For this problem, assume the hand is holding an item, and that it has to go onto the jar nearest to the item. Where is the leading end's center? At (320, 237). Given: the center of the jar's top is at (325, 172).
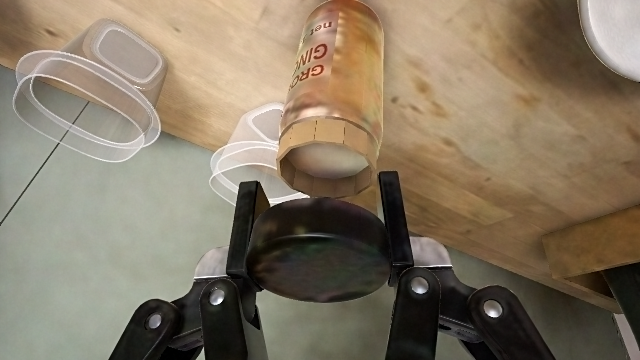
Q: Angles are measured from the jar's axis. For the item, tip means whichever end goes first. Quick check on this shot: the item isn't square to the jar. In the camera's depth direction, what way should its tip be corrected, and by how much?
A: Toward the camera, 7°
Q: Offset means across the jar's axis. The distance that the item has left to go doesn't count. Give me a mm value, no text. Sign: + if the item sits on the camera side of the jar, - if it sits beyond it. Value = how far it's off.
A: 3.8
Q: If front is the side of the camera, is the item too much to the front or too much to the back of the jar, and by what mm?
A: Too much to the front, 3.8 mm.
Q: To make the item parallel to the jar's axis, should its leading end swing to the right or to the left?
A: Right
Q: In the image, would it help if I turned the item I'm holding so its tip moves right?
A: Yes
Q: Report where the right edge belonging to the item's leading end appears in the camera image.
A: (386, 241)
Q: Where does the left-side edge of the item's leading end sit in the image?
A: (253, 233)
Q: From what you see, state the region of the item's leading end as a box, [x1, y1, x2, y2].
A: [252, 196, 387, 267]
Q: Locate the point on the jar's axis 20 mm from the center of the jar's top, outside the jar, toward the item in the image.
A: (321, 215)
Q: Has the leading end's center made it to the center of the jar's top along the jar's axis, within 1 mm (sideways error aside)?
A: No
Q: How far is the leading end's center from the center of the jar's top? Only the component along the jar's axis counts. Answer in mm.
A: 31.0 mm
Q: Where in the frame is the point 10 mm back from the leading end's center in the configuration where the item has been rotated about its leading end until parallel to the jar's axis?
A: (317, 264)
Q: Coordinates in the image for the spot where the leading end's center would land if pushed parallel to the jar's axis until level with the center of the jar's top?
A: (327, 167)
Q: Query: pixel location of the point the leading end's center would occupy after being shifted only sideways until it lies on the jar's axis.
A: (318, 241)
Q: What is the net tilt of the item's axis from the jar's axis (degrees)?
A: 8°
